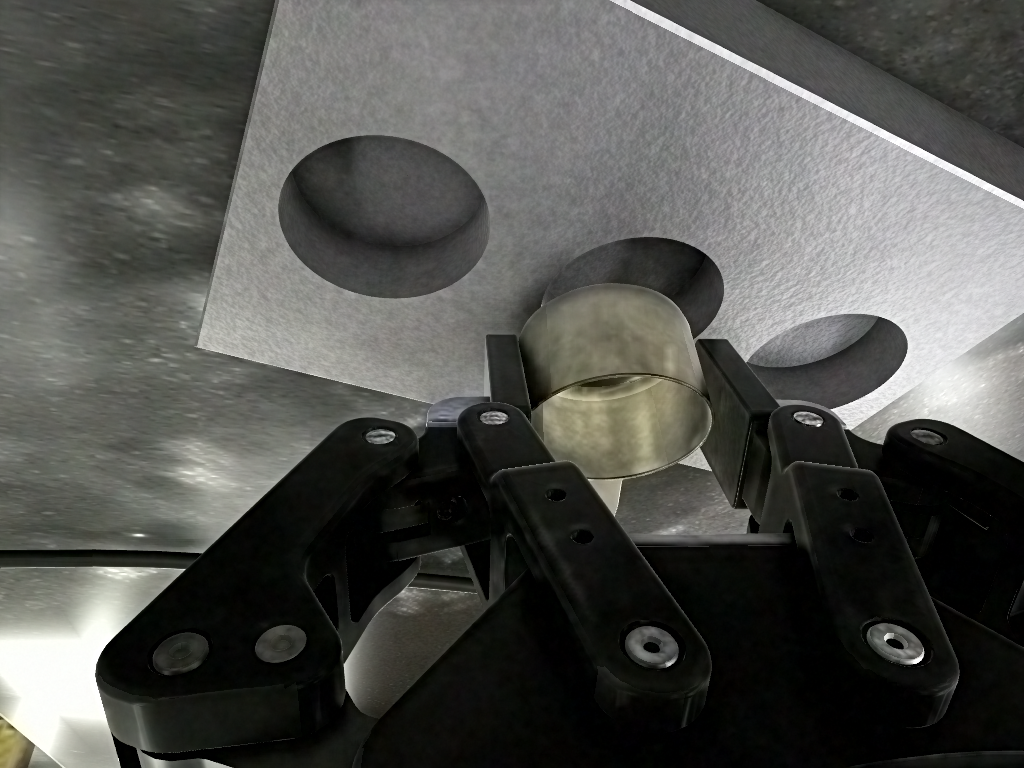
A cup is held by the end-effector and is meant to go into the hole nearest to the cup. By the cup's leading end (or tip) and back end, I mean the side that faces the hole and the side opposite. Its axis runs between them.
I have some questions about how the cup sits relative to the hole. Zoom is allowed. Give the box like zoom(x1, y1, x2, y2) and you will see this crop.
zoom(350, 80, 760, 490)
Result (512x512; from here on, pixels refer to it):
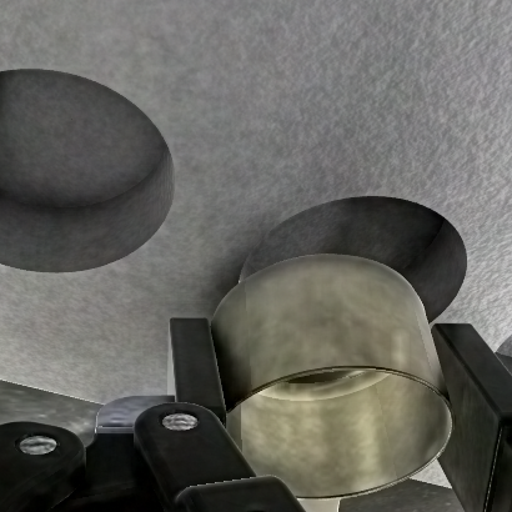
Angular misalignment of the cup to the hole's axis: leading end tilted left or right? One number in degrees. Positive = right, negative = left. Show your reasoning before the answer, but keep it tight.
Leading end at (313, 316)
20 mm back along its center line: (326, 404)
If it were straight, that would be at (326, 403)
The difference has a component of 0.2 px left
At about 5.79 px/mm, that's 0.2 / 5.79 = 0.0 mm
Its back end leans asin(0.0 / 20) = 0° that way
Answer: 0
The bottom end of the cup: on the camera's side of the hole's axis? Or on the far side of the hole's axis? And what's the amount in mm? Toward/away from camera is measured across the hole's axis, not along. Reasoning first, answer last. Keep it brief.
Leading end at (313, 316), hole at (351, 282)
Gap along the axis ≈ 3.3 mm
Pushed straight in, it lands at (311, 303)
Its miss has a component of 13.5 px away from the camera
Scale that way ≈ 3.56 px/mm
Offset = 13.5 / 3.56 = 3.8 mm
Answer: far side, 3.8 mm
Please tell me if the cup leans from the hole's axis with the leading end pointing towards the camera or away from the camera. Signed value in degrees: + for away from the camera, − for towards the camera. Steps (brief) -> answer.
Leading end at (313, 316)
20 mm back along its center line: (326, 404)
If it were straight, that would be at (326, 403)
The difference has a component of 0.9 px away from the camera
At about 3.3 px/mm, that's 0.9 / 3.3 = 0.3 mm
Its back end leans asin(0.3 / 20) = 1° that way, so its leading end points towards the camera
Answer: -1
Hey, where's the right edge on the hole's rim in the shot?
(467, 261)
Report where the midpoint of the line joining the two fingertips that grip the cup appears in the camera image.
(315, 367)
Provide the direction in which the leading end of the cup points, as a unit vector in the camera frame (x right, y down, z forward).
[-0.04, -0.80, 0.59]
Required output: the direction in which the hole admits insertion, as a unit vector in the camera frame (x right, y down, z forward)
[-0.04, -0.80, 0.60]
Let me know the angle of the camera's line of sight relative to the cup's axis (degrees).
50°
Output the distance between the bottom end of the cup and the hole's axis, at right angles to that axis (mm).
8.9 mm
